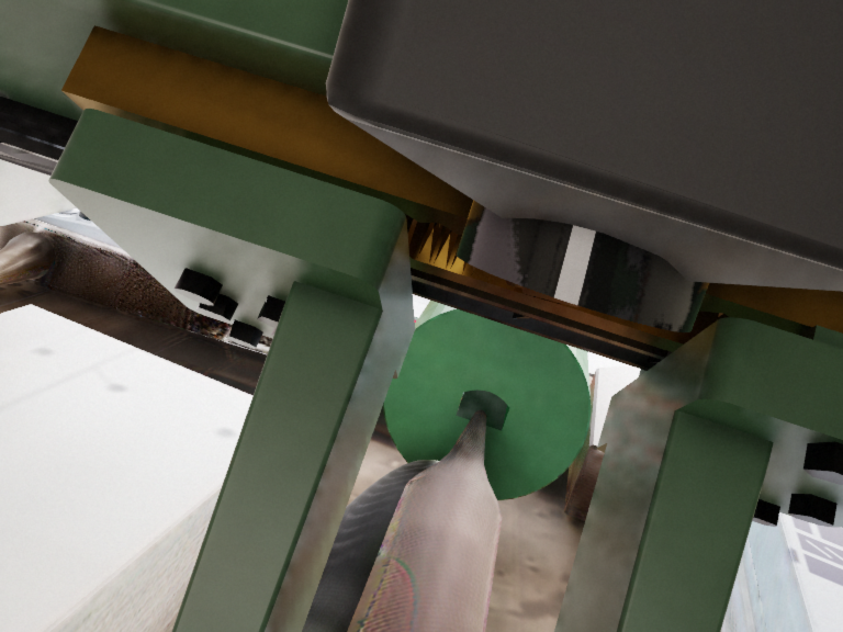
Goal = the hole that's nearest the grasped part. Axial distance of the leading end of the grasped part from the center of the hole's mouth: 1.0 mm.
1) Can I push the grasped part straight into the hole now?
Yes. It's lined up and straight, so push it straight in.
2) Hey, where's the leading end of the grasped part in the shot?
[481, 413]
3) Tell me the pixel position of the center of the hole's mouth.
[484, 407]
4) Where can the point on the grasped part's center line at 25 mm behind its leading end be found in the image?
[469, 451]
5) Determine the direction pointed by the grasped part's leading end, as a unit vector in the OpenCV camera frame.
[0.19, -0.27, 0.95]
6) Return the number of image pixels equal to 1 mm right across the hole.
3.5
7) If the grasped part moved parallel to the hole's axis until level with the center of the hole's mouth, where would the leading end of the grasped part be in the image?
[481, 412]
